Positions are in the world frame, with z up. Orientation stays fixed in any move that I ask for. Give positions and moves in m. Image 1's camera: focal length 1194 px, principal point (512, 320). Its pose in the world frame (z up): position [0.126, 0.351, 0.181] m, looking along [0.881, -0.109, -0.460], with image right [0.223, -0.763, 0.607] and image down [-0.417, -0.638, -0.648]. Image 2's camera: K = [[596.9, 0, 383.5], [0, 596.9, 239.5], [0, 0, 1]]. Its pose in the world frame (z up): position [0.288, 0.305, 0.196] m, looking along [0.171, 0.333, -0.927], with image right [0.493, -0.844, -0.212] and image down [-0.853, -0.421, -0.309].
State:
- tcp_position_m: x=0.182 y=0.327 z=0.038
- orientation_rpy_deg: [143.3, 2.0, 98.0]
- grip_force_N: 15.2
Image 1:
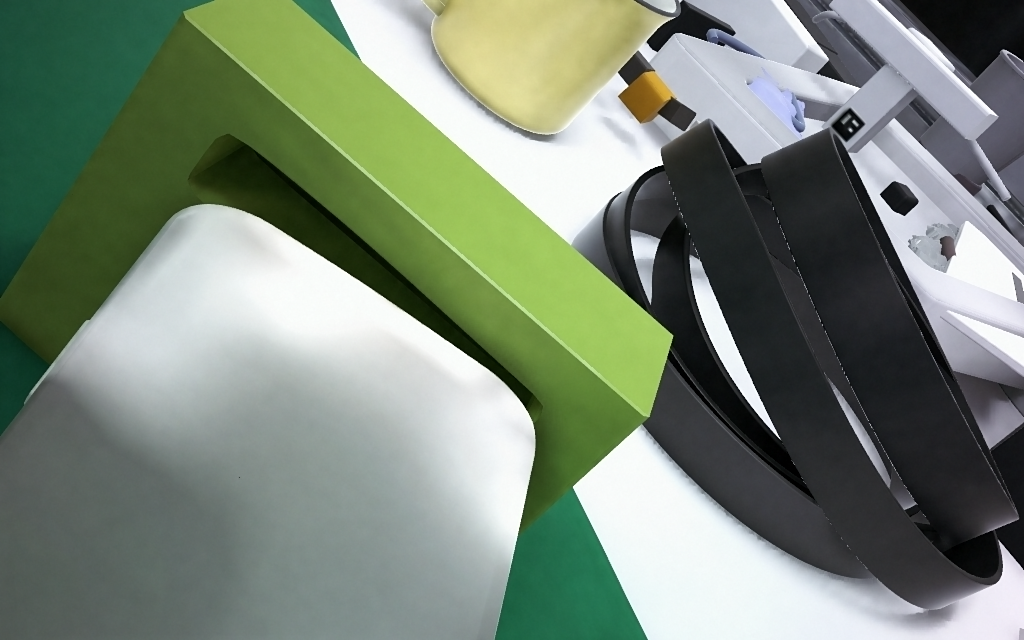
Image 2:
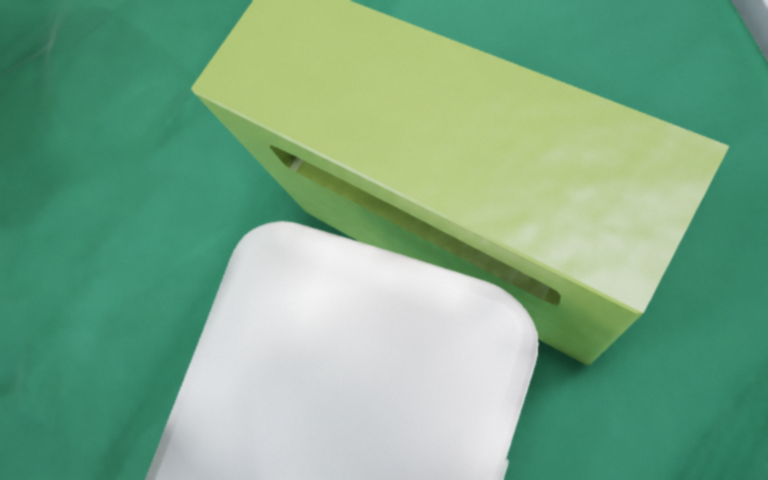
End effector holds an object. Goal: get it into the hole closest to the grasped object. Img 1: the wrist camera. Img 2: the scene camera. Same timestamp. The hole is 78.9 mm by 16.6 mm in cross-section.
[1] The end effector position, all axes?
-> x=0.182 y=0.327 z=0.038

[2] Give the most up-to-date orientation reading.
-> [143.3, 2.0, 98.0]
